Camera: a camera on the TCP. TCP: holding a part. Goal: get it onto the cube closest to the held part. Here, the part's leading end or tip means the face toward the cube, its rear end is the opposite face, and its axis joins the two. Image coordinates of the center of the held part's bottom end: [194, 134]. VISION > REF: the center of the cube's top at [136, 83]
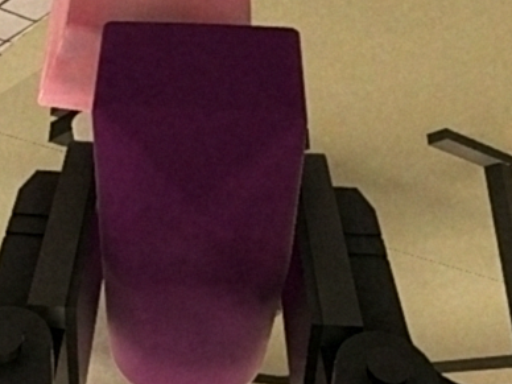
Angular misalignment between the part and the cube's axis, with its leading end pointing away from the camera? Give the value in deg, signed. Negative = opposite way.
13
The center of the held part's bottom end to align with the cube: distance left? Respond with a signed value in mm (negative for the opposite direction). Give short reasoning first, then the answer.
Leading end at [194, 134], cube at [136, 83]
Gap along the axis ≈ 9.6 mm
Pushed straight on, it lands at [195, 86]
Its miss has a component of 58.1 px right
Scale that way ≈ 5.29 px/mm
Offset = 58.1 / 5.29 = 11.0 mm
Answer: 11.0
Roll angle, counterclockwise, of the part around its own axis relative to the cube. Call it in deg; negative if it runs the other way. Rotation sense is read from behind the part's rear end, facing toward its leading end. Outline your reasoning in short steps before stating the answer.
Across its leading end, its midline runs from [109, 130] to [279, 139]
Matched to the cube, that would run from [111, 117] to [274, 152]
So it's rolled about 15° counterclockwise
Answer: 15
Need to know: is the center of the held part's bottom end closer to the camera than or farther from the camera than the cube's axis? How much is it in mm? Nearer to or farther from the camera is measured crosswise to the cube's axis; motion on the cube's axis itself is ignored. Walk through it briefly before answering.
Leading end at [194, 134], cube at [136, 83]
Gap along the axis ≈ 9.6 mm
Pushed straight on, it lands at [195, 86]
Its miss has a component of 0.4 px farther from the camera
Scale that way ≈ 2.23 px/mm
Offset = 0.4 / 2.23 = 0.2 mm
Answer: Farther, 0.2 mm
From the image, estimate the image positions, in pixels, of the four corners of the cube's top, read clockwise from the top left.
[64, 26], [254, 57], [195, 129], [35, 106]
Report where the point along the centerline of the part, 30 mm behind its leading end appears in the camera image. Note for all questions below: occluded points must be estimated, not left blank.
[189, 296]
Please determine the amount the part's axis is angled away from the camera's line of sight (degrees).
56°
